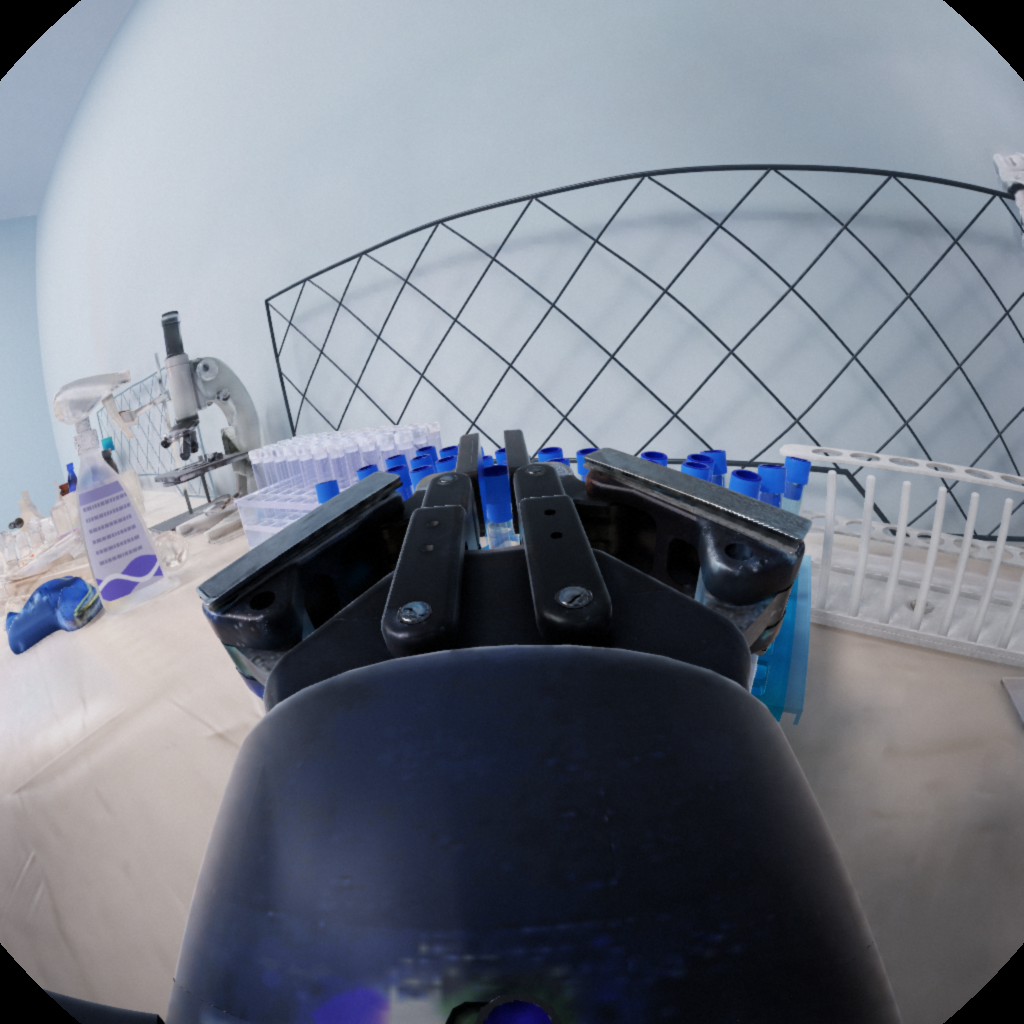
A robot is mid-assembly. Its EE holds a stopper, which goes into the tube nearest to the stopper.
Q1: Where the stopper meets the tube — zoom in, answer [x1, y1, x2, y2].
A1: [440, 450, 540, 550]
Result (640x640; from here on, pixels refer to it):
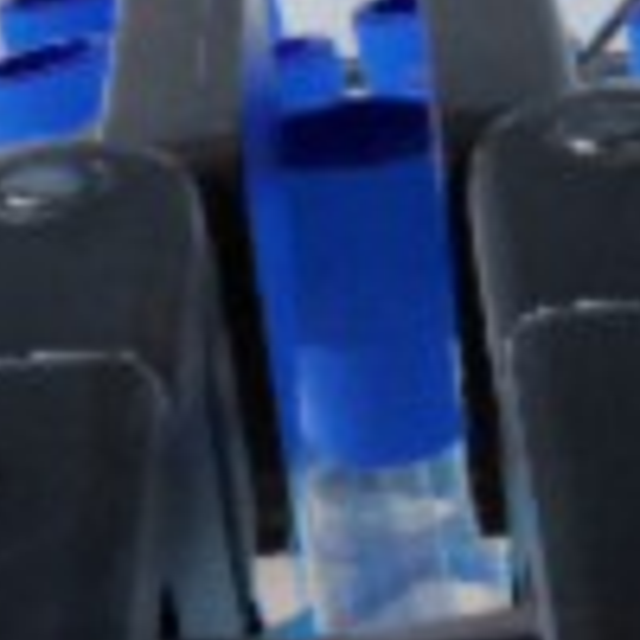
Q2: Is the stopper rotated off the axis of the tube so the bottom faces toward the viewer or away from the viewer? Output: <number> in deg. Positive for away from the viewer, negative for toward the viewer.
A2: 3.4
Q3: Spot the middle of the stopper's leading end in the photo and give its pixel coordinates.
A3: [391, 435]
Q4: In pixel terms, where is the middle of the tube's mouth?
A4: [395, 478]
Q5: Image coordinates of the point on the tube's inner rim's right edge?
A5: [479, 467]
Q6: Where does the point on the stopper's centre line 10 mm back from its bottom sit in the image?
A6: [371, 276]
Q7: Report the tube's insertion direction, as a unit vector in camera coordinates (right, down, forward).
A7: [0.12, 0.94, 0.33]
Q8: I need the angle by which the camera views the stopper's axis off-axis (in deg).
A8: 66.8
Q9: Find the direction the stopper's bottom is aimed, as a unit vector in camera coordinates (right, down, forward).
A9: [0.11, 0.92, 0.38]
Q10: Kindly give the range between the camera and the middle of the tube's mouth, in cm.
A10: 17.4 cm
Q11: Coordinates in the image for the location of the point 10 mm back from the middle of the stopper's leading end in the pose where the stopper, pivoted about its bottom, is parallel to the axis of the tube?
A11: [369, 273]
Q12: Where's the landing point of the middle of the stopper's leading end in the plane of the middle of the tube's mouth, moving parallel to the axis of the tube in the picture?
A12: [397, 478]
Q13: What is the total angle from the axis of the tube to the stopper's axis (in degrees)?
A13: 3.4
